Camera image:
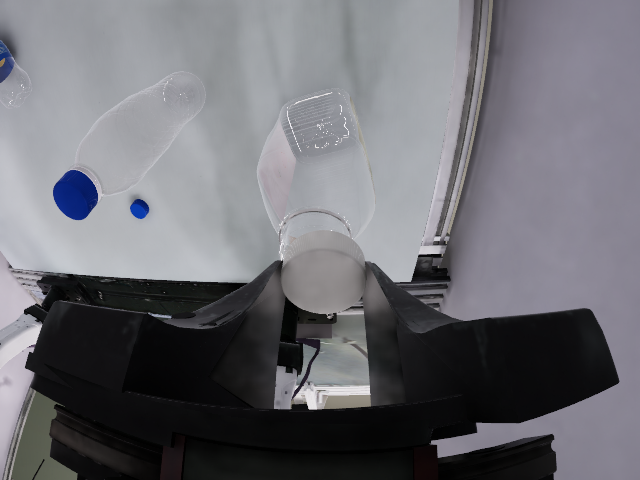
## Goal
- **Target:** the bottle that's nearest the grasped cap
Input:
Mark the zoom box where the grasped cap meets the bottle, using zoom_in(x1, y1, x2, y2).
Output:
zoom_in(230, 180, 400, 350)
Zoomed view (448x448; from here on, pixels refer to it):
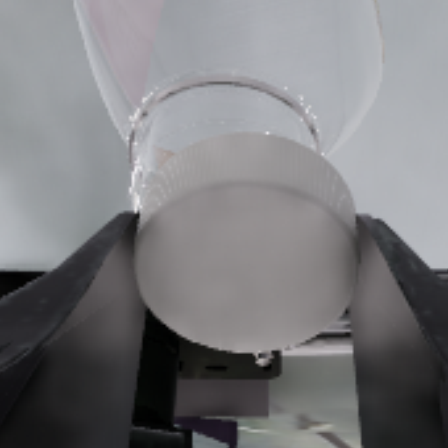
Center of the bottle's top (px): [221, 209]
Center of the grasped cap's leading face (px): [248, 224]
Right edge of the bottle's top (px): [311, 213]
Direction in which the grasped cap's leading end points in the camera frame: [0.04, -0.54, 0.84]
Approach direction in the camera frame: [0.03, -0.67, 0.74]
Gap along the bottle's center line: 6.0 mm
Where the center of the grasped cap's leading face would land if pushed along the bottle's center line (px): [248, 202]
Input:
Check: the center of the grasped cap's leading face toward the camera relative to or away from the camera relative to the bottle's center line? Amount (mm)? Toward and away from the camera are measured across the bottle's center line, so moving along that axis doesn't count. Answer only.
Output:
2.3 mm toward
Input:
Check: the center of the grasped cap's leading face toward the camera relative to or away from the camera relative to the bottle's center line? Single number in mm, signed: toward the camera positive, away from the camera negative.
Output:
2.3
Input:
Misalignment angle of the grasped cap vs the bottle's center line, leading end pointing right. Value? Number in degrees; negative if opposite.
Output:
1.0
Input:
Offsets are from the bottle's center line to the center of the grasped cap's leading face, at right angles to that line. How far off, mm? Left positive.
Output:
-5.6 mm
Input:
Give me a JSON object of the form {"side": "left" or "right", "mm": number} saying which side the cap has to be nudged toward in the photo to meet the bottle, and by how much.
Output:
{"side": "left", "mm": 5.6}
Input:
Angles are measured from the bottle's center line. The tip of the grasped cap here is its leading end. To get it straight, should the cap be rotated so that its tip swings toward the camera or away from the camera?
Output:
Toward the camera
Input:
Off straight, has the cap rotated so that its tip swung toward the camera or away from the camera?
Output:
Away from the camera
